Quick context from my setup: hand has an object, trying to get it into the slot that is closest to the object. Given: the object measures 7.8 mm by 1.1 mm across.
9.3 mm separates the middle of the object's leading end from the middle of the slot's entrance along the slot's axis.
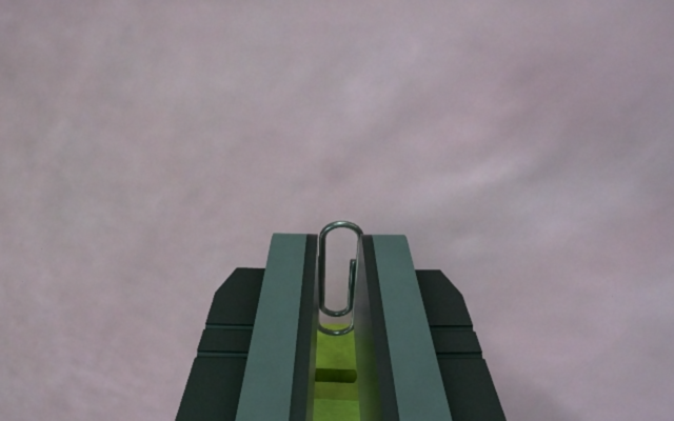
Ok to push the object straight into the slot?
No. Tilt the object's tail end 12° to the left and 5° further from the camera, pivoting on its leading end. Twist it 9° clockwise, as seen from its tail end. Move the object 3 mm to the left and 2 mm nearer to the camera. Then push it straight in.
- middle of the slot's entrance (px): [333, 375]
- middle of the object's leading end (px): [334, 334]
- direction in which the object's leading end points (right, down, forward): [-0.03, 0.77, 0.64]
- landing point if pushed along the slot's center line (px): [343, 361]
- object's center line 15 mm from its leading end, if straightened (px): [316, 282]
